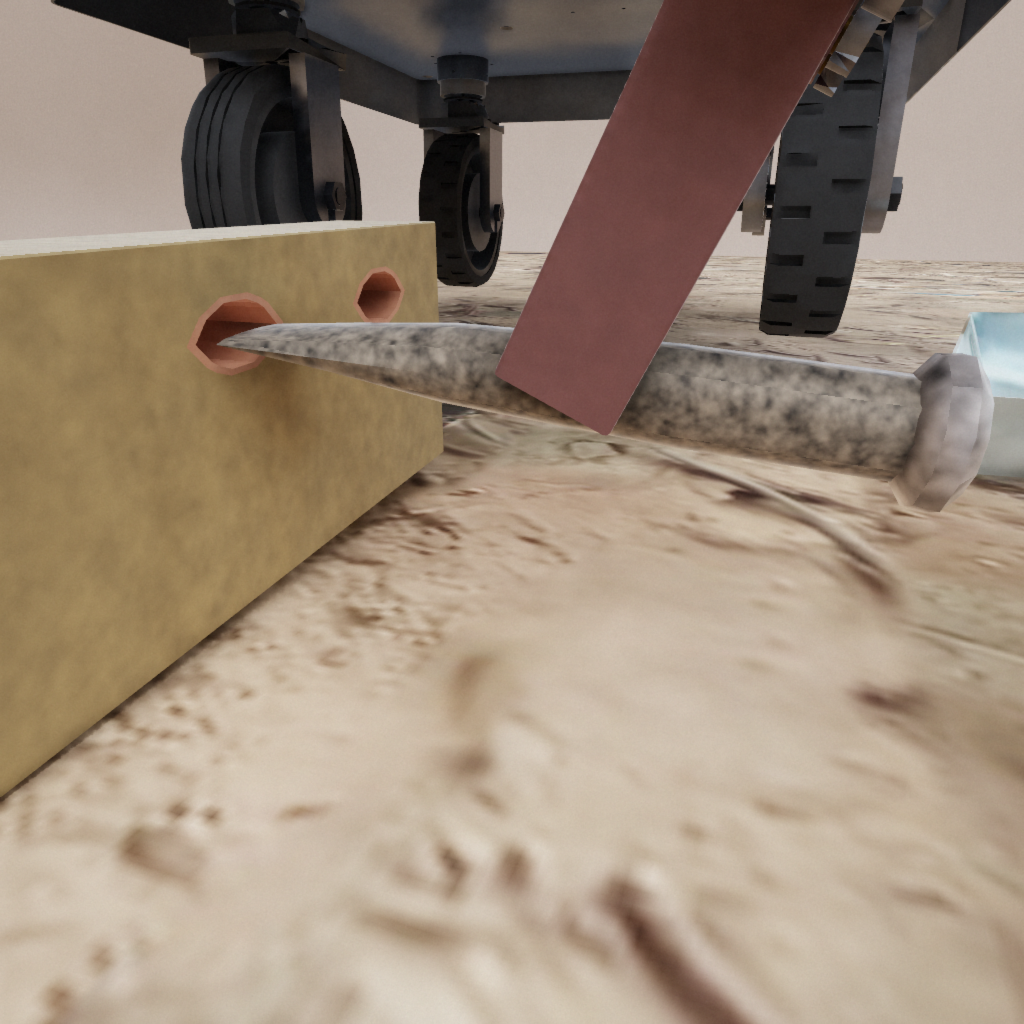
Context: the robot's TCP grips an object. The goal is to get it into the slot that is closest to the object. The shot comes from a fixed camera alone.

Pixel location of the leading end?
(251, 333)
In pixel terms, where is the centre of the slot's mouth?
(239, 333)
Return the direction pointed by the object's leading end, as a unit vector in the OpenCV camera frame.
[-0.96, -0.18, 0.20]
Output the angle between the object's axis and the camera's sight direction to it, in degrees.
58
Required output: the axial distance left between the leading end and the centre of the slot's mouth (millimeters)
3.1
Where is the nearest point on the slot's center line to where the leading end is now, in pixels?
(252, 334)
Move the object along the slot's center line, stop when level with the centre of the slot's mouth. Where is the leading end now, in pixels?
(238, 333)
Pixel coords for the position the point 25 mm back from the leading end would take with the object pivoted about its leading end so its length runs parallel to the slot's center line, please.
(366, 340)
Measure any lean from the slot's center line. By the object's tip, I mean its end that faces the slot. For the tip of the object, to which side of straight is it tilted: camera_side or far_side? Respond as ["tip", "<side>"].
["tip", "camera_side"]
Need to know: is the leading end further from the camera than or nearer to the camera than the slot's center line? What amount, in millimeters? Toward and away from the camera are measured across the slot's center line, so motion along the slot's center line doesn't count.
0.2 mm nearer
